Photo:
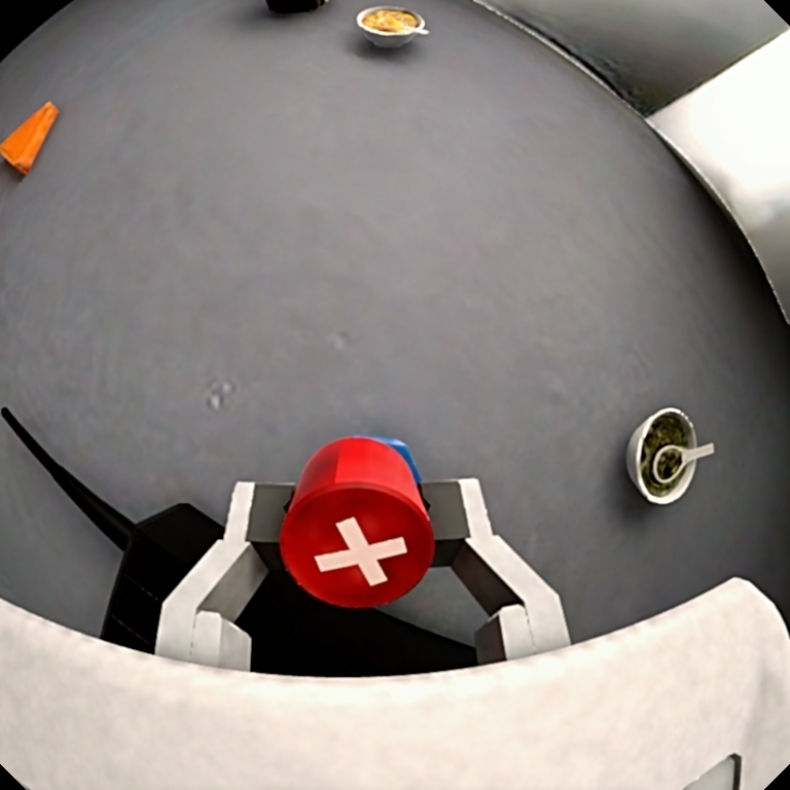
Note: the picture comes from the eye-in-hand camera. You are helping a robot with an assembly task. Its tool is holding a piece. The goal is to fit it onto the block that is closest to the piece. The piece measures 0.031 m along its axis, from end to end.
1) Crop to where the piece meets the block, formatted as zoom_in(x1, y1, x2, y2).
zoom_in(200, 380, 440, 620)
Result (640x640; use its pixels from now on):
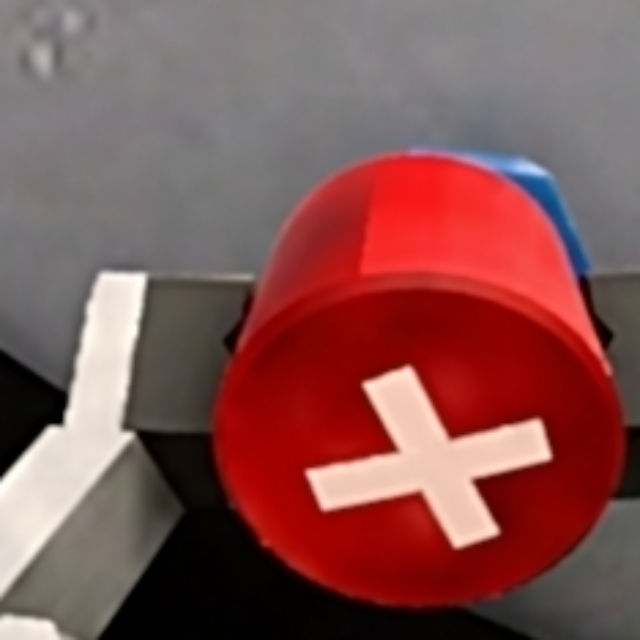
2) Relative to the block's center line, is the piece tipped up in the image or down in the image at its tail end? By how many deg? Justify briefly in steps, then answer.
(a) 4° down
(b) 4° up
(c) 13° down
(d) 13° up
Leading end at (419, 296)
30 mm back along its center line: (419, 458)
If it were straight, that would be at (415, 377)
The difference has a component of 83.6 px down in the image
At about 12.68 px/mm, that's 83.6 / 12.68 = 6.6 mm
Its tail end leans asin(6.6 / 30) = 13° that way, so its leading end points up in the image
Final answer: c
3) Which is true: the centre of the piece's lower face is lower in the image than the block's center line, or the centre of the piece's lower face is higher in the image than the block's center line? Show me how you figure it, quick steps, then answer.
Leading end at (419, 296), block at (465, 292)
Gap along the axis ≈ 11.4 mm
Pushed straight on, it lands at (420, 276)
Its miss has a component of 16.2 px up in the image
Scale that way ≈ 8.59 px/mm
Offset = 16.2 / 8.59 = 1.9 mm
Final answer: Higher
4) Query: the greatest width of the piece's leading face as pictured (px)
301 px
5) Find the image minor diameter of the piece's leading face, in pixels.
272 px
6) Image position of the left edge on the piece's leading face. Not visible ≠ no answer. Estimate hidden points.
(269, 294)
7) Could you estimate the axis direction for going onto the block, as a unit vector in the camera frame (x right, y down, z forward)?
[-0.09, 0.06, 0.99]
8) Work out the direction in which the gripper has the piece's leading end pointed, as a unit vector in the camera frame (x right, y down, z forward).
[-0.09, -0.16, 0.98]
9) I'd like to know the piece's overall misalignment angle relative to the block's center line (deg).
13°
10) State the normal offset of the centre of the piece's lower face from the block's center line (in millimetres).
5.4 mm
